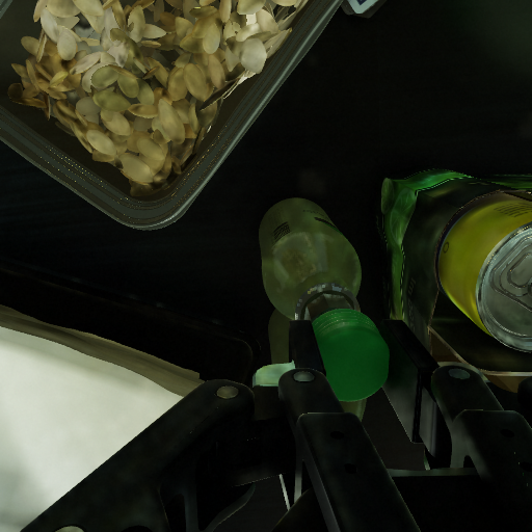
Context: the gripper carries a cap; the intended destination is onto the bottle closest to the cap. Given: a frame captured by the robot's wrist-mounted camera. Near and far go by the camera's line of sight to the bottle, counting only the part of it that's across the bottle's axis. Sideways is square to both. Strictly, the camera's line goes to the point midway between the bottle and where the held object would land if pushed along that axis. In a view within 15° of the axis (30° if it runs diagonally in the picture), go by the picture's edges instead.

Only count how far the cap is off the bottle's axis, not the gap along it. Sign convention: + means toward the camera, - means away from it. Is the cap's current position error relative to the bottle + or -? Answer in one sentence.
The error is +.
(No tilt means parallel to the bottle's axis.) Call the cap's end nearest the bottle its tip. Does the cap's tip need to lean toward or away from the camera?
It needs to lean toward the camera.
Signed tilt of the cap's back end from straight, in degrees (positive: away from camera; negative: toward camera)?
-2°
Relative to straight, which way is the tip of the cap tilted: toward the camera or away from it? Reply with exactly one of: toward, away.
away
